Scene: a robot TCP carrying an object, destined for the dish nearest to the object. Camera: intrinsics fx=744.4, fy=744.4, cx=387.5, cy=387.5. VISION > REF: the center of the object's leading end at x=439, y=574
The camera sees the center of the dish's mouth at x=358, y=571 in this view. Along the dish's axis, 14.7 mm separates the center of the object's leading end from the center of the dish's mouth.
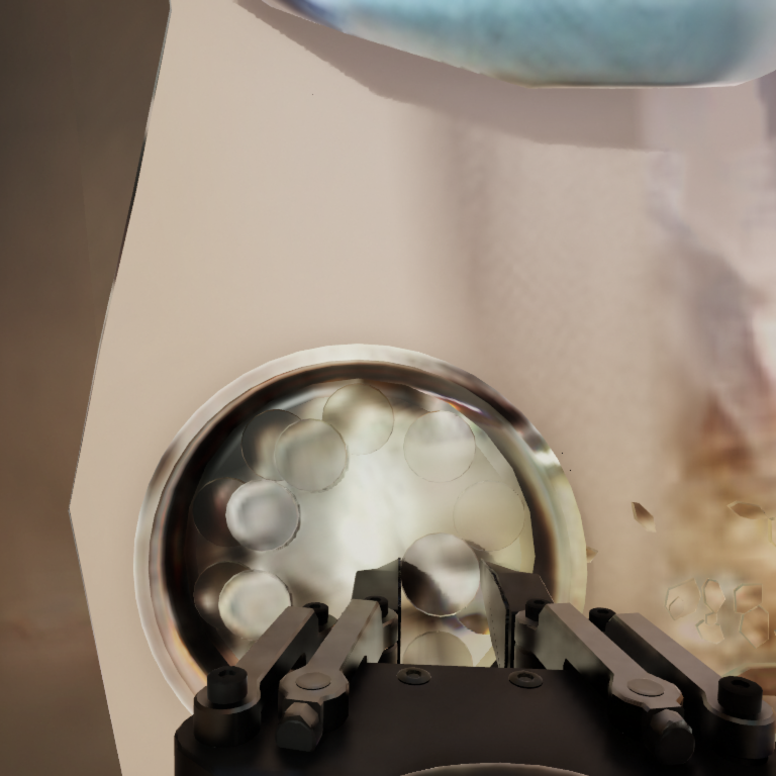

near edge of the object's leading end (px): x=441, y=532
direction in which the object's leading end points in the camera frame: [0.01, 0.28, 0.96]
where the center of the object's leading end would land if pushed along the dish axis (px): x=438, y=560
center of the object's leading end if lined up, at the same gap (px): x=354, y=586
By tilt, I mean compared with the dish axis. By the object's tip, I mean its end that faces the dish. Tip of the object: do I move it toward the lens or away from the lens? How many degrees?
Toward the lens, 20°
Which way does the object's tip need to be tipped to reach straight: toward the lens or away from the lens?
Toward the lens, by 20°.
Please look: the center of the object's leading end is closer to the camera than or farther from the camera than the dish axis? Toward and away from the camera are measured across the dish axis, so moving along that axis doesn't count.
closer
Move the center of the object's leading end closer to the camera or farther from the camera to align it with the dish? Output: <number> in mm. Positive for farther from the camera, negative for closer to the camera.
5.5
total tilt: 20°
